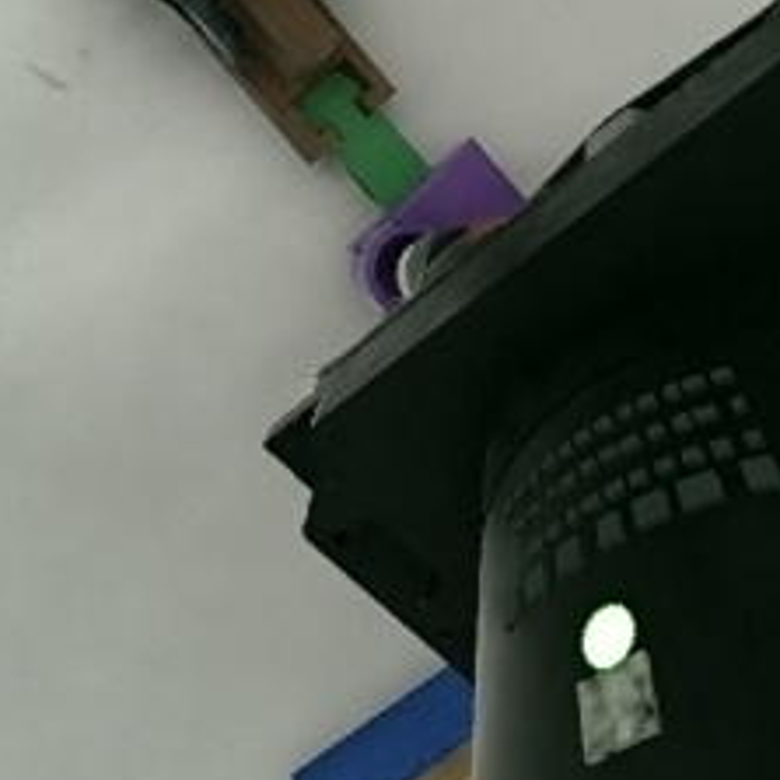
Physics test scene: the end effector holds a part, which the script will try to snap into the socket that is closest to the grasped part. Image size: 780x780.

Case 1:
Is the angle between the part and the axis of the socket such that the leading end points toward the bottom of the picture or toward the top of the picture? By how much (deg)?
Can't tell exactly from this view: probably between 22.0° up and 27.0° down. I'd look again from closer, or from another side.
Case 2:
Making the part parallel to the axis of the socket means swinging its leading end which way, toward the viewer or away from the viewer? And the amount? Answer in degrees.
Hard to tell from this view: probably between 9.0° toward and 41.0° away. A closer look or another angle would help.
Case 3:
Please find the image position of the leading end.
(427,274)
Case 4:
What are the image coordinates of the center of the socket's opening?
(413,269)
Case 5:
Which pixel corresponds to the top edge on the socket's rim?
(419,231)
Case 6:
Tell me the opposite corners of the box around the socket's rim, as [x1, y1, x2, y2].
[375, 231, 449, 307]
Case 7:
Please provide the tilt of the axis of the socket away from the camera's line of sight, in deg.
15.8
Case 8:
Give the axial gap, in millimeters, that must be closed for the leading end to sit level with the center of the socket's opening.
Can't tell exactly at this size: about 5 to 31 mm. A closer look would help.
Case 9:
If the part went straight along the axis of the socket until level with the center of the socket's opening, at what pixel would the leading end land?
(406,270)
